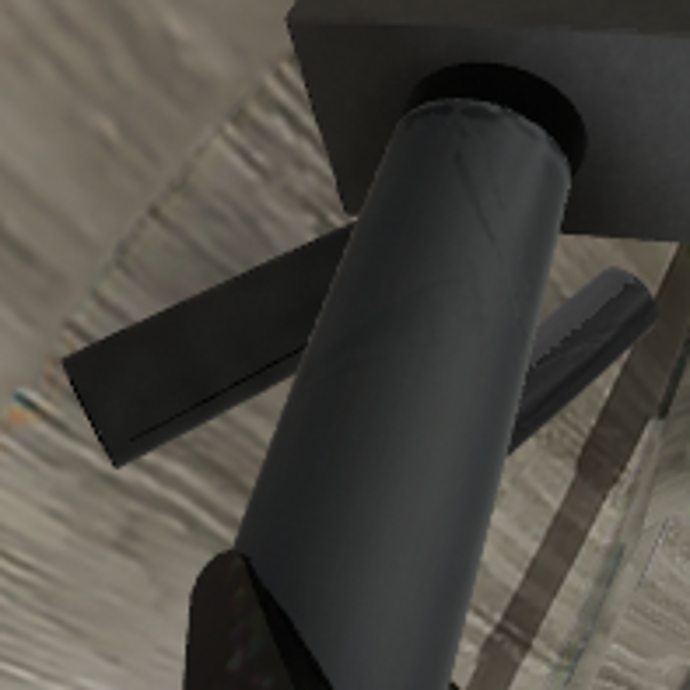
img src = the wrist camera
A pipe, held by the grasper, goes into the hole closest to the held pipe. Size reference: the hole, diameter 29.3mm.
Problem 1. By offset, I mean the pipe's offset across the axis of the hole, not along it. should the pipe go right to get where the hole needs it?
yes
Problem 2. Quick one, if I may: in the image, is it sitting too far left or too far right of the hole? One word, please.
left
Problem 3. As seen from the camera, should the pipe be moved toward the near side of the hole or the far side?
near
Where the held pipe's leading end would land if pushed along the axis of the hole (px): [486, 140]
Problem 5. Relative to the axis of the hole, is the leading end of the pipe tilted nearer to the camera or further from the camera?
Nearer
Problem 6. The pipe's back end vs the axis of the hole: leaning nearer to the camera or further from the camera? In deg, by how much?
Further, 5°
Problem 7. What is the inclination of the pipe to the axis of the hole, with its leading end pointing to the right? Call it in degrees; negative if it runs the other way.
+2
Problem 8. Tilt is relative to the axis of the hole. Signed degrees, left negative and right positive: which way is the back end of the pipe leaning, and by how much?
-2°
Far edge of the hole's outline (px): [477, 195]
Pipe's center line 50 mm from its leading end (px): [382, 473]
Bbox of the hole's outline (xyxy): [402, 62, 587, 198]
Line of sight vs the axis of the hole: 45°
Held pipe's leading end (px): [480, 162]
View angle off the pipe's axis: 52°
